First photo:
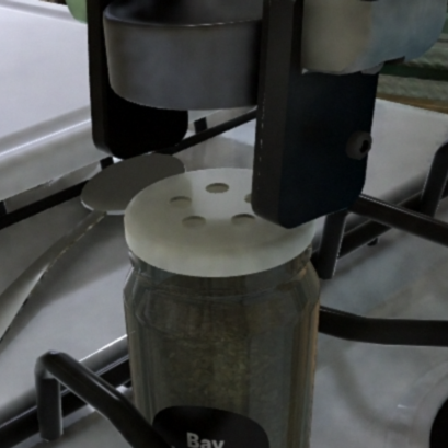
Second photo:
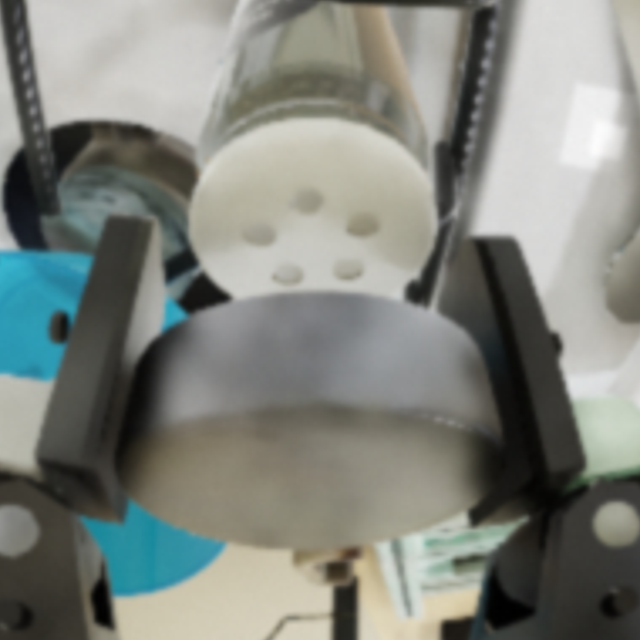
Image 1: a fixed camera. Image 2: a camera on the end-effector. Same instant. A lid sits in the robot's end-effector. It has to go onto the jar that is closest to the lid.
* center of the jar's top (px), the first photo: (217, 205)
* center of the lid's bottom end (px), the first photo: (224, 71)
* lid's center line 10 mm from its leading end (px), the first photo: (223, 17)
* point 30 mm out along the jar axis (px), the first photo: (214, 60)
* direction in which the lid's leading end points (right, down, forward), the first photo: [0.14, 0.83, 0.54]
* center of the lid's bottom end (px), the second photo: (309, 399)
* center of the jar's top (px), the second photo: (313, 242)
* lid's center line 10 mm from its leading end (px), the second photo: (309, 469)
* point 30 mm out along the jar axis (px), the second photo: (312, 408)
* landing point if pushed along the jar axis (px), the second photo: (310, 253)
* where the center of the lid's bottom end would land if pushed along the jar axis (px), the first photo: (226, 201)

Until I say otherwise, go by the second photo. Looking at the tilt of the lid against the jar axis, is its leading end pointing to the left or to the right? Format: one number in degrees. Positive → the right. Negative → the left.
-1

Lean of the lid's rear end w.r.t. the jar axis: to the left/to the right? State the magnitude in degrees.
1° right

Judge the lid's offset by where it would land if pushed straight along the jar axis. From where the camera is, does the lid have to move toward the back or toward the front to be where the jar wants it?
front

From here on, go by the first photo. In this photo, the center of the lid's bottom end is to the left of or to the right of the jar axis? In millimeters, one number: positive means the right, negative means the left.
2
